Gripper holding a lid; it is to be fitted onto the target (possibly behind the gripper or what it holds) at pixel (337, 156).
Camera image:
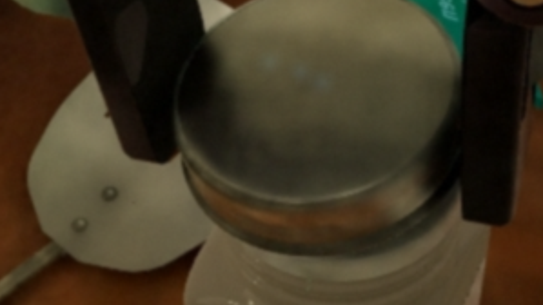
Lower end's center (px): [323, 127]
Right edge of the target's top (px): [463, 152]
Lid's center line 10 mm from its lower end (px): [314, 85]
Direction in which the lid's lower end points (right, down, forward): [0.18, 0.70, 0.69]
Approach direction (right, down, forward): [0.07, 0.79, 0.61]
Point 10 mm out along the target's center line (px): [335, 110]
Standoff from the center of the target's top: 6 mm
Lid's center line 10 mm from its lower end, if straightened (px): [321, 79]
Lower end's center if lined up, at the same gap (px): [336, 129]
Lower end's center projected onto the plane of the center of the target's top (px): [324, 154]

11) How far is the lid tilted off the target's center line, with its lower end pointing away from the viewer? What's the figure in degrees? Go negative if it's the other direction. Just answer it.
+7

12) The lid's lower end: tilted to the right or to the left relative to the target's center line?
Right

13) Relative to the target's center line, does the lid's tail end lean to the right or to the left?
Left

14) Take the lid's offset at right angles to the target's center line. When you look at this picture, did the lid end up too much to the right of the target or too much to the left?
left

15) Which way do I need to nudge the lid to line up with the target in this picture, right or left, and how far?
Right, 2 mm
